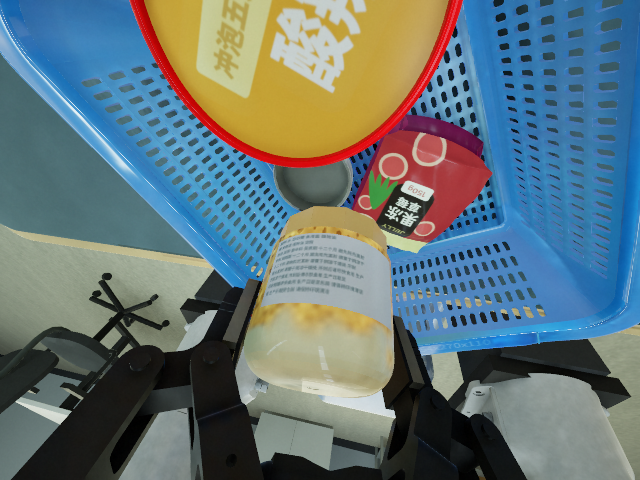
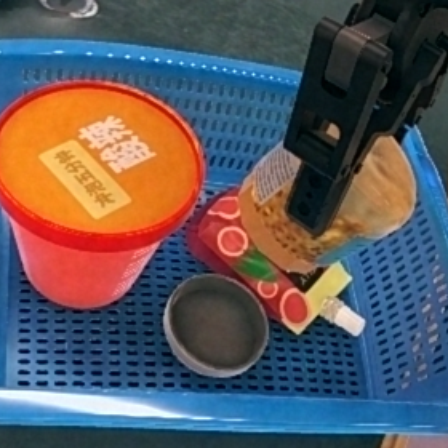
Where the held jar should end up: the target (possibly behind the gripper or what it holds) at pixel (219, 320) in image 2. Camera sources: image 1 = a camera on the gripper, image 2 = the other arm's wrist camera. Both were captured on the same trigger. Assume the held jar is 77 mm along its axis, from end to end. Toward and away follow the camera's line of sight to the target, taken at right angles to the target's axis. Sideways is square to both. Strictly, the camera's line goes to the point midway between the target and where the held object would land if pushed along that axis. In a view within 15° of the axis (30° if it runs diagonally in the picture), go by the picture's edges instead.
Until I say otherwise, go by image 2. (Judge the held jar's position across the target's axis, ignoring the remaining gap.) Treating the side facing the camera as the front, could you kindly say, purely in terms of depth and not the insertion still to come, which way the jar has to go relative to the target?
Toward the front
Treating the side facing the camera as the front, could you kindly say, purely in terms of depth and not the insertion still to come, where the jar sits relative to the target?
Behind it
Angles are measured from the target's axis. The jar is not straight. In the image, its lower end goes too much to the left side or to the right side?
left
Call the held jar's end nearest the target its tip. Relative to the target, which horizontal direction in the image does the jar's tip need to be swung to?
Right
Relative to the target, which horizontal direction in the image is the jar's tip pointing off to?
Left
